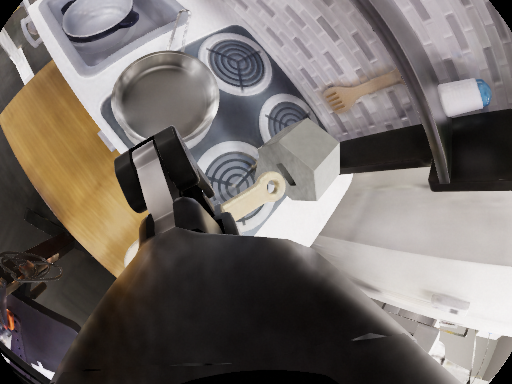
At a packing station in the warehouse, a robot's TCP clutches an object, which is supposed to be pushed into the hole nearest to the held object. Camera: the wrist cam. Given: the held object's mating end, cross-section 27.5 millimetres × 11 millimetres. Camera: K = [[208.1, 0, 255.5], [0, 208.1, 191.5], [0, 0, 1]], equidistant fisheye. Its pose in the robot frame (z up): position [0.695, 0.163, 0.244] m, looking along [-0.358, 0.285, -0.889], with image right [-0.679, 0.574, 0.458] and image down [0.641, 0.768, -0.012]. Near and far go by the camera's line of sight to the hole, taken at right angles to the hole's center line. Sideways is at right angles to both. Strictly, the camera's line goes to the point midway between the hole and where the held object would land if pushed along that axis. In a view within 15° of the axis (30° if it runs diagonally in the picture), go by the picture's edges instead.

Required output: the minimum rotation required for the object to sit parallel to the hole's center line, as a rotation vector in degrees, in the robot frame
[0, -4, 11]
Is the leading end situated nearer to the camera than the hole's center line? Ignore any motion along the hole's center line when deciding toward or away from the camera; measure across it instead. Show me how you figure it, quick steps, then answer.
Leading end at (282, 179), hole at (286, 174)
Gap along the axis ≈ 12.7 mm
Pushed straight in, it lands at (290, 171)
Its miss has a component of 4.9 px nearer to the camera
Scale that way ≈ 0.52 px/mm
Offset = 4.9 / 0.52 = 9.4 mm
Final answer: yes
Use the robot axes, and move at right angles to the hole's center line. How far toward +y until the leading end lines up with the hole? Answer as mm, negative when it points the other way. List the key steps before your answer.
Move toward the bottom of the picture ≈ -0.5 mm, along [0.00, 0.94, 0.35]
Move further from the camera ≈ 9.5 mm, along [0.00, 0.35, -0.94]
y: -0.5 × 0.94 + 9.5 × 0.35 = 2.9 mm
Final answer: 2.9
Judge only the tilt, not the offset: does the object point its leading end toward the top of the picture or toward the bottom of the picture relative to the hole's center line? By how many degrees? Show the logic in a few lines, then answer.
Leading end at (282, 179)
50 mm back along its center line: (237, 206)
If it were straight, that would be at (245, 216)
The difference has a component of 12.1 px toward the top of the picture
At about 1.17 px/mm, that's 12.1 / 1.17 = 10.3 mm
Its tail end leans asin(10.3 / 50) = 12° that way, so its leading end points toward the bottom of the picture
Final answer: down, 12 degrees
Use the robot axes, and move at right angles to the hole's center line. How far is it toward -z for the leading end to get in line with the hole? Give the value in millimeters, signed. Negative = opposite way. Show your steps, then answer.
Move toward the bottom of the picture ≈ -0.5 mm, along [0.00, 0.94, 0.35]
Move further from the camera ≈ 9.5 mm, along [0.00, 0.35, -0.94]
z: -0.5 × 0.35 + 9.5 × -0.94 = -9.1 mm
Final answer: 9.1
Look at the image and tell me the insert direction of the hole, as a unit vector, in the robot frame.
[-1.00, 0.00, 0.00]
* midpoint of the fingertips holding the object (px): (215, 220)
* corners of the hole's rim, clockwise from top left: (275, 164), (282, 162), (297, 185), (290, 185)
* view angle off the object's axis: 62 degrees
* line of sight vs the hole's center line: 60 degrees
